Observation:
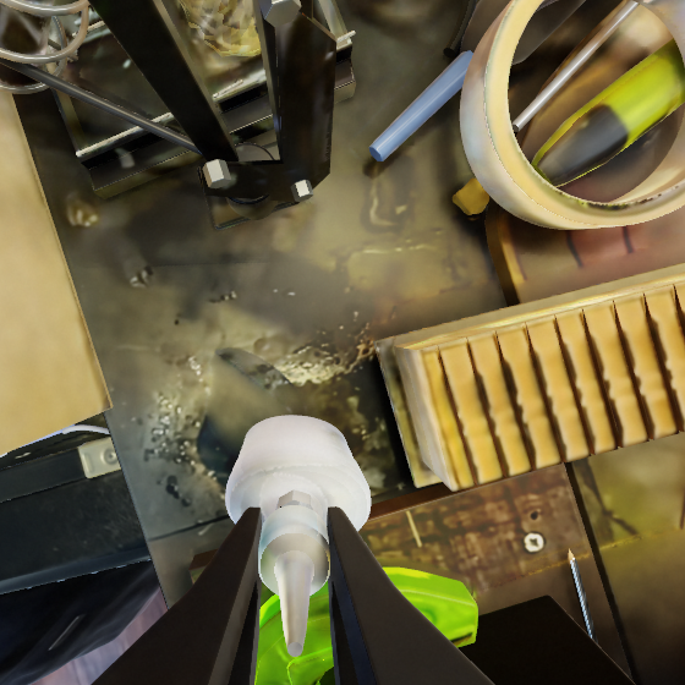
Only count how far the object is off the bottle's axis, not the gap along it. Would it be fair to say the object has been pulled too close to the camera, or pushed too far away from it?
pulled

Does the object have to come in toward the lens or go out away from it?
out

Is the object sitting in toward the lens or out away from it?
in

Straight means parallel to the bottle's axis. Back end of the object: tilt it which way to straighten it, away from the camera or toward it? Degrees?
Toward the camera, 2°
